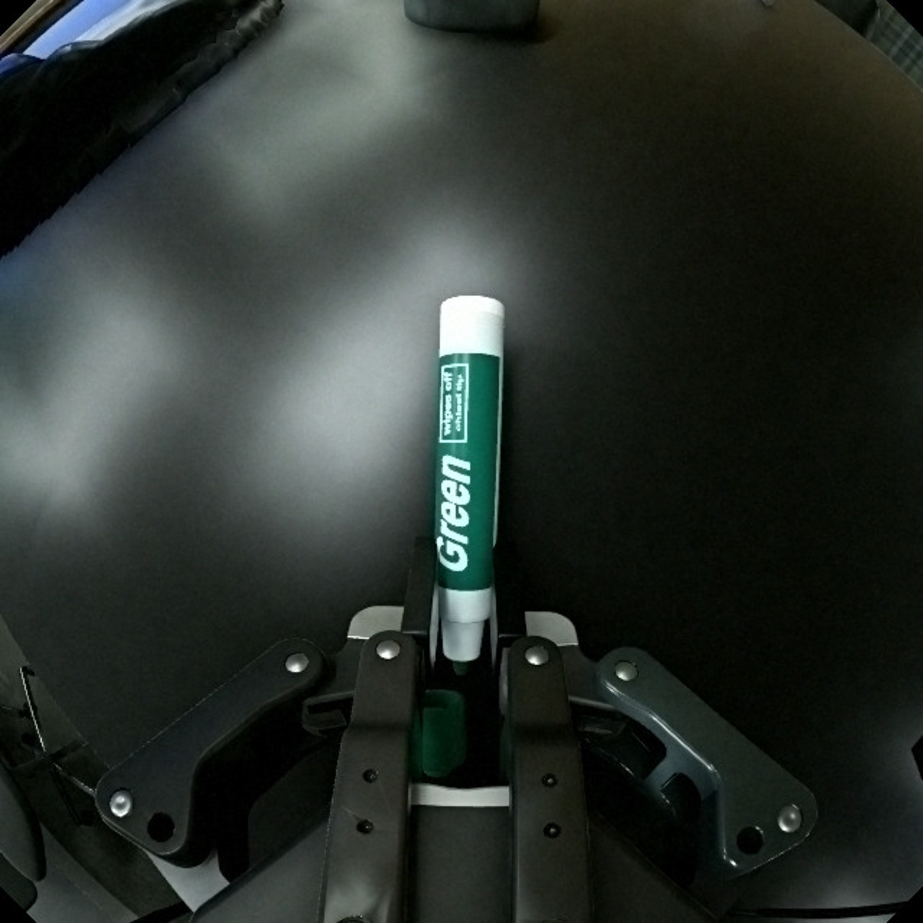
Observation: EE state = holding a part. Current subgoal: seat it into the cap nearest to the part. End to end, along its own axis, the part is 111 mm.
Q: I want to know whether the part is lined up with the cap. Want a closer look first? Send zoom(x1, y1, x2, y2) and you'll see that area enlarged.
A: zoom(360, 550, 570, 760)
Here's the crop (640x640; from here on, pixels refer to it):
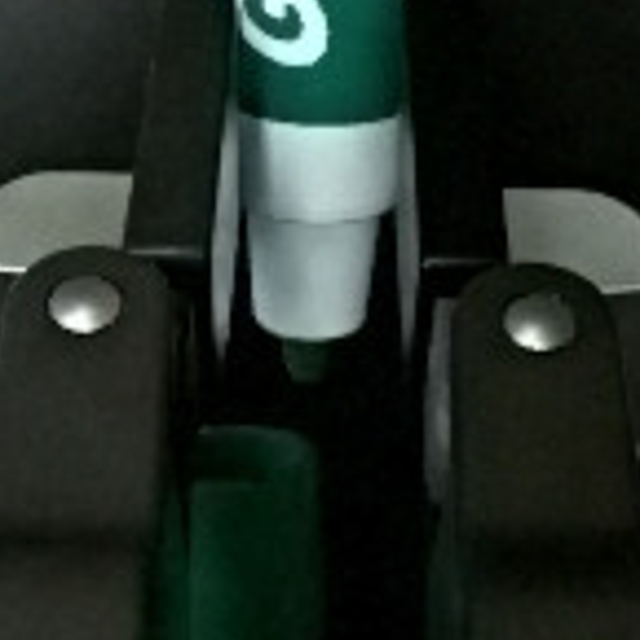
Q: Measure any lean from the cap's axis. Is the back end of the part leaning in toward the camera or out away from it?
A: toward
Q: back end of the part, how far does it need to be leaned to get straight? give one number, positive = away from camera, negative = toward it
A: +8°
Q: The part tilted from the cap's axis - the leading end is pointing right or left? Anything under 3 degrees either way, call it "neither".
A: Left
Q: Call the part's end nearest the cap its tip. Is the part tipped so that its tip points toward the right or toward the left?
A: Its tip points toward the left.
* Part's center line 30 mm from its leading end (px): [316, 104]
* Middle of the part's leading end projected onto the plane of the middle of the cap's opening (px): [310, 437]
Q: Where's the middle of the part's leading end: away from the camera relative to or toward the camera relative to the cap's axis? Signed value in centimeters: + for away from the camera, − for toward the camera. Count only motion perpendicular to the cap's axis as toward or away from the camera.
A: +0.3
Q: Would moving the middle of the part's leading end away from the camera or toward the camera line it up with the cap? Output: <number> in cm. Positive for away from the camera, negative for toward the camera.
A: -0.3
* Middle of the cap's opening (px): [236, 453]
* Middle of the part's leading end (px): [307, 377]
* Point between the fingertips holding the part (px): [318, 40]
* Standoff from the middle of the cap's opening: 0.7 cm
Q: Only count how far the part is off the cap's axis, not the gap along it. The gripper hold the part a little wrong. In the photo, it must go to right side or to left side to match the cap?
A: Left side
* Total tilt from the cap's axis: 9 degrees
